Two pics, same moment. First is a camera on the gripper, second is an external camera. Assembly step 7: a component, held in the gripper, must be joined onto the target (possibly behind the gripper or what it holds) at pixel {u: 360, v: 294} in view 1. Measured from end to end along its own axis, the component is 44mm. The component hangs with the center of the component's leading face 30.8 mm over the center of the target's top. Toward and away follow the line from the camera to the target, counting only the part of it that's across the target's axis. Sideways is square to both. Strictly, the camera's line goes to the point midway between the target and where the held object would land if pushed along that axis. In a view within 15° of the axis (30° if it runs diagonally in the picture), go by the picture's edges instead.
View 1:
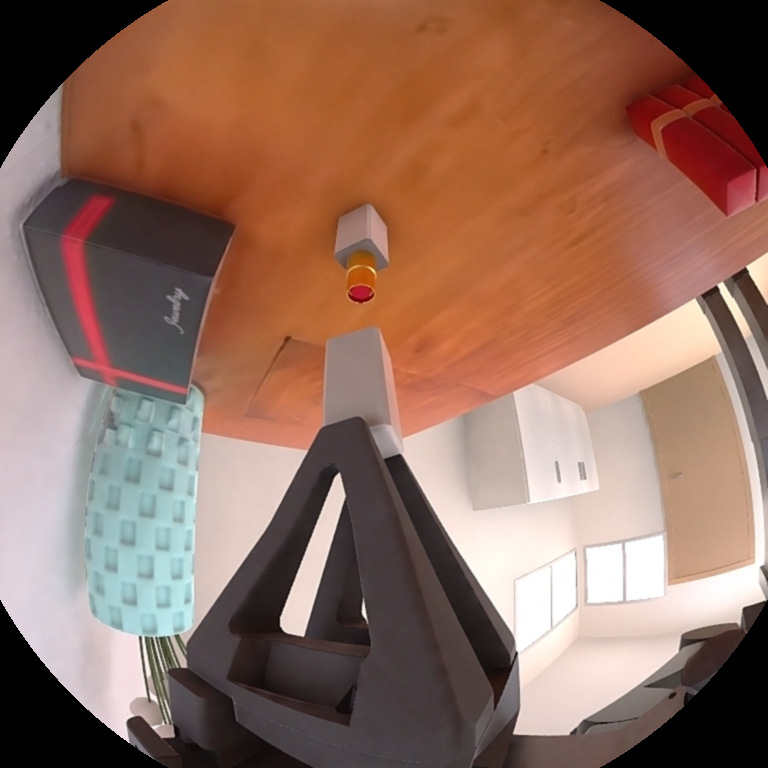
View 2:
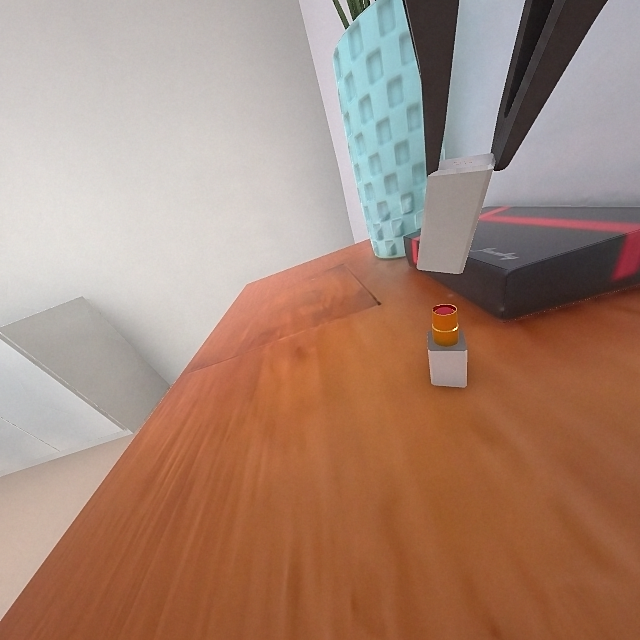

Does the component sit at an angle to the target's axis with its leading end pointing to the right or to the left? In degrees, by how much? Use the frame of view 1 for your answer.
Left, 3°
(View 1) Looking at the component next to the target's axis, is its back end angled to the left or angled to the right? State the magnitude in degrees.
Right, 3°
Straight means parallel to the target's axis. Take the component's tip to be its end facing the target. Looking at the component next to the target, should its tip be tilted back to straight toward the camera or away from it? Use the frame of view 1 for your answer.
Its tip should be tilted back toward the camera.
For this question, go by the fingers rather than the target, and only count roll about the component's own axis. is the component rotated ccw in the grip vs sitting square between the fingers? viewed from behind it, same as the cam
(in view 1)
no
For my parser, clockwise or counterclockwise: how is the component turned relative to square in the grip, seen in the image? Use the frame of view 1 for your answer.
clockwise
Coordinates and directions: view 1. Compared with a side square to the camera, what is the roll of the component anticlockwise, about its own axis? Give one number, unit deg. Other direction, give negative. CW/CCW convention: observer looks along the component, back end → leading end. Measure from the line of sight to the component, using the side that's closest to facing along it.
16
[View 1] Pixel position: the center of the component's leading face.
(359, 351)
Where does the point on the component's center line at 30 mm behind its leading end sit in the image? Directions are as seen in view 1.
(363, 413)
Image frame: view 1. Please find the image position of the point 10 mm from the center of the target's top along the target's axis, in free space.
(360, 311)
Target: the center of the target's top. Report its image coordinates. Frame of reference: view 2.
(444, 309)
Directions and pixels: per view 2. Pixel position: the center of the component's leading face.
(442, 261)
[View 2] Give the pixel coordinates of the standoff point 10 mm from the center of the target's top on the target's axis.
(443, 295)
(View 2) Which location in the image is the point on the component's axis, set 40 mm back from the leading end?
(460, 173)
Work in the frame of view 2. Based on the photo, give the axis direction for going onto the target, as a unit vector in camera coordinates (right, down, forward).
[0.32, 0.82, 0.46]
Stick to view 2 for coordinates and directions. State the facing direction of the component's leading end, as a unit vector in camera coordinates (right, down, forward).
[0.21, 0.71, 0.67]
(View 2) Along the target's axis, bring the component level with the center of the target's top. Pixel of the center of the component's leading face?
(444, 309)
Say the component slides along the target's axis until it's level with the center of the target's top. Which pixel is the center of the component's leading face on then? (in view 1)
(360, 294)
